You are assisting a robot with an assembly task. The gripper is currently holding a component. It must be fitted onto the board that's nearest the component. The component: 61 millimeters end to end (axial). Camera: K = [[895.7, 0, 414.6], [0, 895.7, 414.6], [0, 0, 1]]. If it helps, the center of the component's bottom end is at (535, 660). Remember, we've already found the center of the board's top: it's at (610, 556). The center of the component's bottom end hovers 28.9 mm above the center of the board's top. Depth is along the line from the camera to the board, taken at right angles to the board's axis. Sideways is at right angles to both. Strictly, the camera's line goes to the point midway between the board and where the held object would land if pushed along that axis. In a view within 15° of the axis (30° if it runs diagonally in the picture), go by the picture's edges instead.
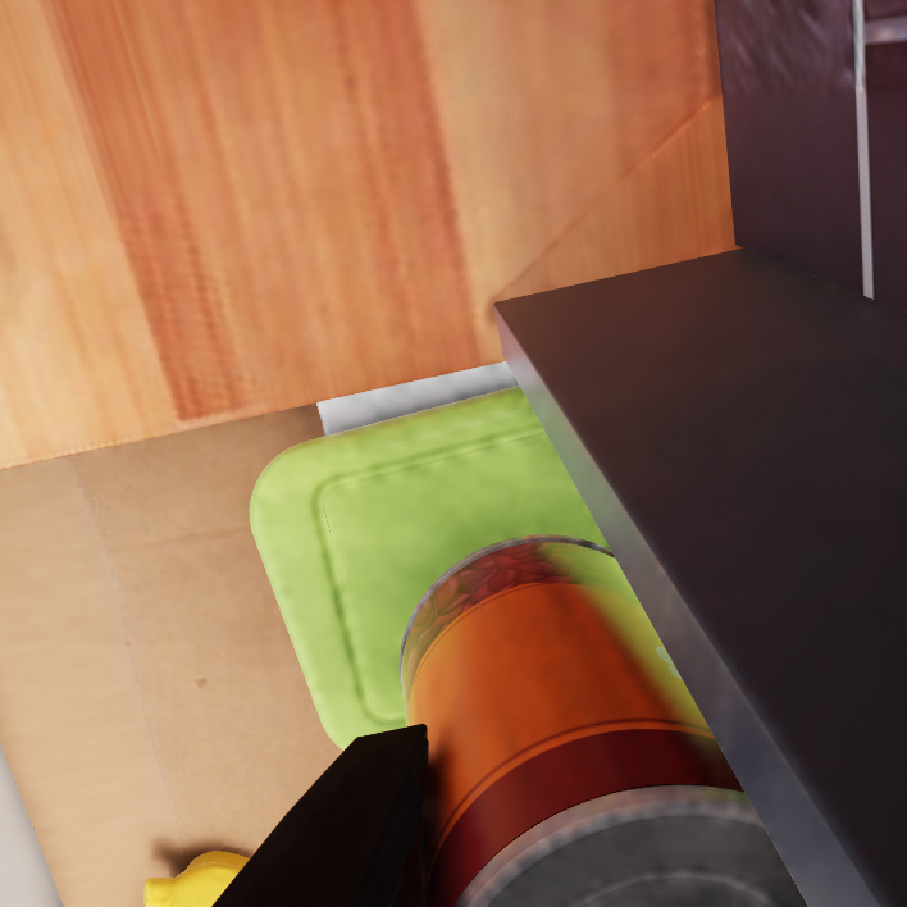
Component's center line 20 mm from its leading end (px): (563, 735)
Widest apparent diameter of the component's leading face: 274 px
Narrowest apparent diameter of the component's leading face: 240 px
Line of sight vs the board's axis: 32°
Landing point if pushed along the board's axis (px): (508, 571)

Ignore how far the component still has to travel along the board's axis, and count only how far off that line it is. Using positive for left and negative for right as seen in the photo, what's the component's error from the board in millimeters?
+19.1 mm

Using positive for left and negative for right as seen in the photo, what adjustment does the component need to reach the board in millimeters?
-19.1 mm

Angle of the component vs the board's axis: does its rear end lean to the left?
No

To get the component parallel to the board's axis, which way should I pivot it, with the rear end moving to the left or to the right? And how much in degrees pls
2° left

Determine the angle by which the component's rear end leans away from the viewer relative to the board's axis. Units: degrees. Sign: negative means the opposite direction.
-3
